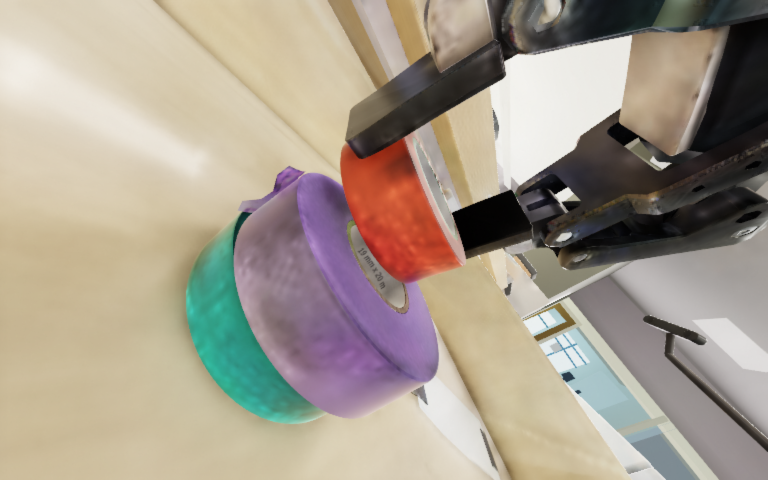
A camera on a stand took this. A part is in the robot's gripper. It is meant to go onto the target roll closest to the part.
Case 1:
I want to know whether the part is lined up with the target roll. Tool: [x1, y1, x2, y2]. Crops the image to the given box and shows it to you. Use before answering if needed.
[160, 50, 590, 480]
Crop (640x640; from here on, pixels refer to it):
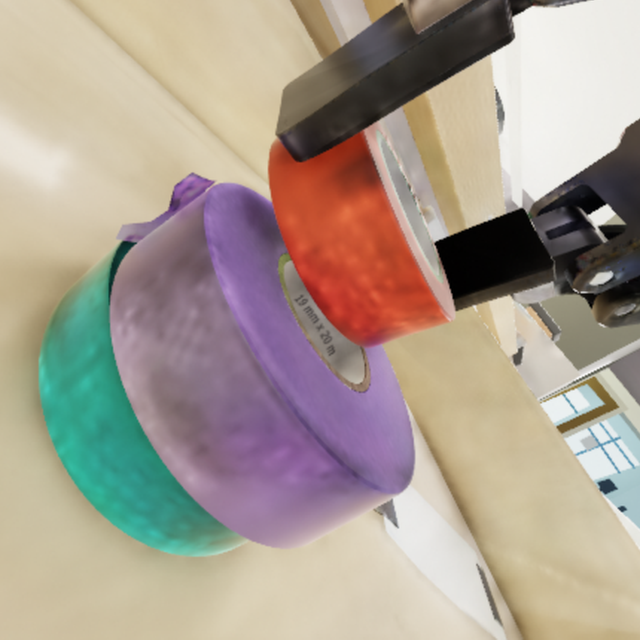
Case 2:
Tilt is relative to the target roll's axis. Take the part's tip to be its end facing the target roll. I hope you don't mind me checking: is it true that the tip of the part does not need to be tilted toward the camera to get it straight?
No
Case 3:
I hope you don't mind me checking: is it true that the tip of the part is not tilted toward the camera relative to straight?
Yes
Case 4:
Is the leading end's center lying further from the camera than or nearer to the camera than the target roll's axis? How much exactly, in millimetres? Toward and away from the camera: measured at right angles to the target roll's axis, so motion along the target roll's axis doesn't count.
further, 9 mm
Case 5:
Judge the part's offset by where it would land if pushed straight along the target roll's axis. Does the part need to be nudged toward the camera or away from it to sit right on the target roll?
Toward it
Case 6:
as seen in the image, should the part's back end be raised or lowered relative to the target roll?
it should be raised.
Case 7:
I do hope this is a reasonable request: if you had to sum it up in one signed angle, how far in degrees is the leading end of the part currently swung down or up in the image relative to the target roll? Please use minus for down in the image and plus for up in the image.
+10°
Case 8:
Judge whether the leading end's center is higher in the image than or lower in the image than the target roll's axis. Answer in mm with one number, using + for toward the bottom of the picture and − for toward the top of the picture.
-13
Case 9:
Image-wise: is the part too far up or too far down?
Too far up
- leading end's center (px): [336, 242]
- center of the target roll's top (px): [329, 317]
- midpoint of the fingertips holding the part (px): [345, 231]
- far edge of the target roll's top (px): [351, 291]
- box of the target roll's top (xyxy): [203, 180, 416, 493]
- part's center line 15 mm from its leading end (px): [394, 216]
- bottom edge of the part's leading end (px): [379, 342]
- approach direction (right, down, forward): [-0.82, 0.53, 0.23]
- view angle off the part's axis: 71°
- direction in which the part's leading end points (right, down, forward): [-0.86, 0.35, 0.37]
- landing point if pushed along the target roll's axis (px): [305, 263]
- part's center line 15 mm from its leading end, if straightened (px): [389, 206]
